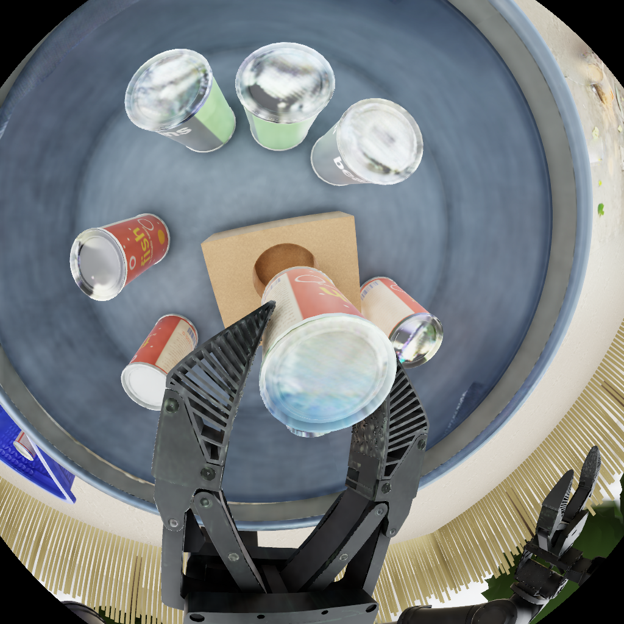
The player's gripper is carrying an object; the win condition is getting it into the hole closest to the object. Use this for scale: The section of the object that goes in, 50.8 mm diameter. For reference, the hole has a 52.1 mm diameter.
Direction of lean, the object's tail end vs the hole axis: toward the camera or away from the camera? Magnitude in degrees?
toward, 5°
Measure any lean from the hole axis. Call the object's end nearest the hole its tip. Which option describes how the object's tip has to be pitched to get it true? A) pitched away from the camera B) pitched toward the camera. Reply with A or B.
B
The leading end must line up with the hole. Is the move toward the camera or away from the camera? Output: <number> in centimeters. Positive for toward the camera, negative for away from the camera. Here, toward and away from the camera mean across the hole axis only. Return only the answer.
0.86
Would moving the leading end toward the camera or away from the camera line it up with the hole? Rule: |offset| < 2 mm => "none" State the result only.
toward
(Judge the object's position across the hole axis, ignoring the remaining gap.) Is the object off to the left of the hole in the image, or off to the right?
It's off to the right.
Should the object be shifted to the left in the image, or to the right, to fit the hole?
It should be shifted to the left.
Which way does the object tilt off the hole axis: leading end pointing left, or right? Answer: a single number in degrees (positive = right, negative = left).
-2
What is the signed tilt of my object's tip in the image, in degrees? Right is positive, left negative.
-2°
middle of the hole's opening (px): (286, 276)
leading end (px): (300, 304)
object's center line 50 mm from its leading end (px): (313, 337)
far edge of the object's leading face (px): (307, 338)
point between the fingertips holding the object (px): (327, 307)
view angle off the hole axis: 19°
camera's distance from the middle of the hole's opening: 20.3 cm
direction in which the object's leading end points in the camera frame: [-0.17, -0.34, 0.92]
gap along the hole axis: 3.54 cm
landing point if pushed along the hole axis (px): (295, 285)
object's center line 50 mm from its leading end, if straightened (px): (311, 346)
